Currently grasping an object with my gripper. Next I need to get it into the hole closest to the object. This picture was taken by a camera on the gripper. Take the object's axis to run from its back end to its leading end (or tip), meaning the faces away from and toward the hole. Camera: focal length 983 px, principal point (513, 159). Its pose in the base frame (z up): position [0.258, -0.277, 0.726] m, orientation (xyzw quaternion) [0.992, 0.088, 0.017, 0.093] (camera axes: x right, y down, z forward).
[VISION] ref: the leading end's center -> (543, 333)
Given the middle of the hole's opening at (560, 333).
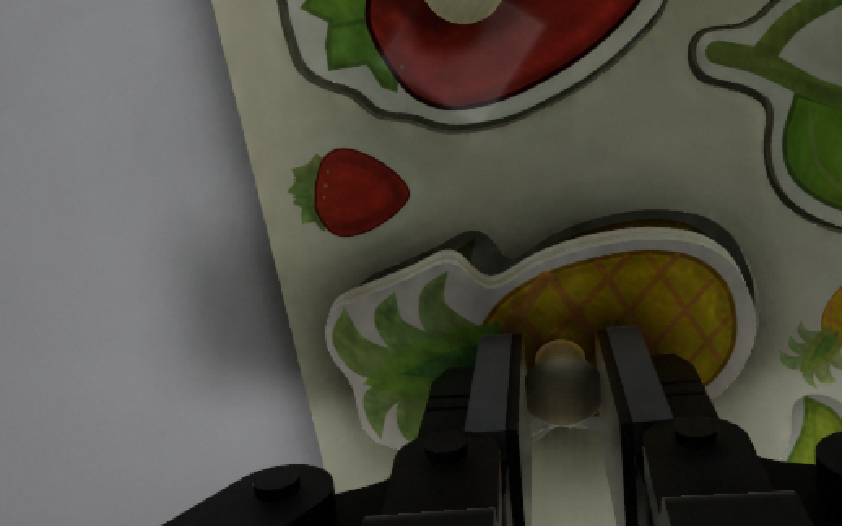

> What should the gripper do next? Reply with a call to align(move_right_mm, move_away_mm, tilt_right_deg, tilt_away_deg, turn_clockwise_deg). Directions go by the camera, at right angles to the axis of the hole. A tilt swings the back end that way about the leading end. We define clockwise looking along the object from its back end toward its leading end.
align(2.7, 3.8, 3, -16, 0)
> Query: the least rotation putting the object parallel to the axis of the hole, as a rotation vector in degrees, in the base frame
[-16, -3, 0]
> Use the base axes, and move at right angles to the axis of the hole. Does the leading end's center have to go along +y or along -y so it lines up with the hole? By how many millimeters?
-y, 2.7 mm
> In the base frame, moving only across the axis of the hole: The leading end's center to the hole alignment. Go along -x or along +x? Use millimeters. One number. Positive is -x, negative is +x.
-3.8
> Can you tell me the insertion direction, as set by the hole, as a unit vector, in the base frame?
[0.00, 0.00, -1.00]
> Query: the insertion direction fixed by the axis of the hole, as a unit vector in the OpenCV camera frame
[-0.02, -0.19, 0.98]
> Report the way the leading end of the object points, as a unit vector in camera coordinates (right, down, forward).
[-0.01, -0.45, 0.89]
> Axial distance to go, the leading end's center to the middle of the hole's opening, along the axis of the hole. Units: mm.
8.7 mm
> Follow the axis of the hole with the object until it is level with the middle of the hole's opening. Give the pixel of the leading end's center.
(541, 315)
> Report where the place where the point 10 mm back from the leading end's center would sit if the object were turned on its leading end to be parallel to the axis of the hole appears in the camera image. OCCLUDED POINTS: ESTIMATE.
(546, 357)
